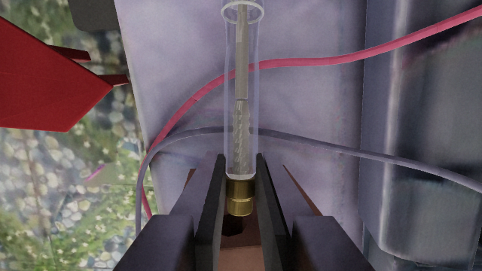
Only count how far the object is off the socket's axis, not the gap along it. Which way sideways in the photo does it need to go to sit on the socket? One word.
left

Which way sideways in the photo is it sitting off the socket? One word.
right

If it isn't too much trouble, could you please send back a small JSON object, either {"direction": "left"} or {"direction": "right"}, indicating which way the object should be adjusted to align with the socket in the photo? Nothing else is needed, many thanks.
{"direction": "left"}

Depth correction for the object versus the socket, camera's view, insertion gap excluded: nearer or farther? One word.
farther

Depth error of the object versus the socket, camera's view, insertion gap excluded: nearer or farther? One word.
nearer

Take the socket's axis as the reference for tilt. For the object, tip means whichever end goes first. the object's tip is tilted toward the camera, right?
yes

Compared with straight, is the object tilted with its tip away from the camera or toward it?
It's tilted with its tip toward the camera.

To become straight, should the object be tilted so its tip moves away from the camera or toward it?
It should be tilted so its tip moves away from the camera.
